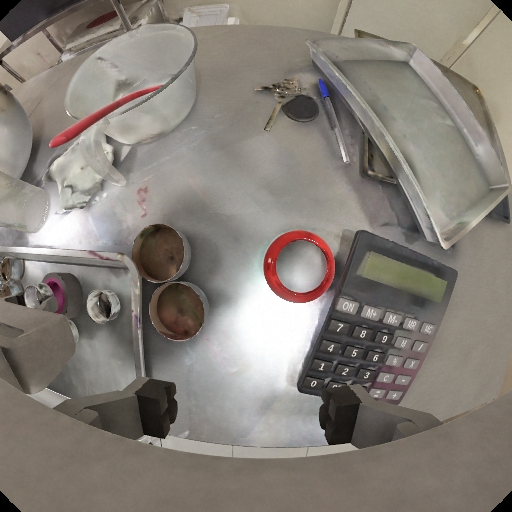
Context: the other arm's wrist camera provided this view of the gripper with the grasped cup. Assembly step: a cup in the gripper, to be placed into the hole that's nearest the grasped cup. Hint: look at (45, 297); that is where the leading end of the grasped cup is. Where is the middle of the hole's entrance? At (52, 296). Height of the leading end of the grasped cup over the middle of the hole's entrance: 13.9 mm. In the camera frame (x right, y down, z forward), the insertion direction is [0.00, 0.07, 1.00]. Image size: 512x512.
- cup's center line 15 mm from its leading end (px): (38, 300)
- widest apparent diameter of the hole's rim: 32 px
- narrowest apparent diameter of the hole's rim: 18 px
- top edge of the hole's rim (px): (51, 281)
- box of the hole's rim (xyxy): [43, 281, 62, 312]
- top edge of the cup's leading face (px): (42, 282)
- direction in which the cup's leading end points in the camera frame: [-0.07, -0.12, 0.99]
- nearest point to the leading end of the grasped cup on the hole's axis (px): (45, 297)
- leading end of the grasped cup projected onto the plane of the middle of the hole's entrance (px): (52, 296)
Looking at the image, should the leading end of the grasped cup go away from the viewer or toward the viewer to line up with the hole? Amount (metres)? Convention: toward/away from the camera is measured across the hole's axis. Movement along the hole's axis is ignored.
Can't tell exactly from this view: probably between 0.0050 m toward and 0.0050 m away. A closer look or another angle would help.
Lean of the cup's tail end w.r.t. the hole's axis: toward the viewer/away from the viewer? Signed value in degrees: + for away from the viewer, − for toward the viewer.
-2.4
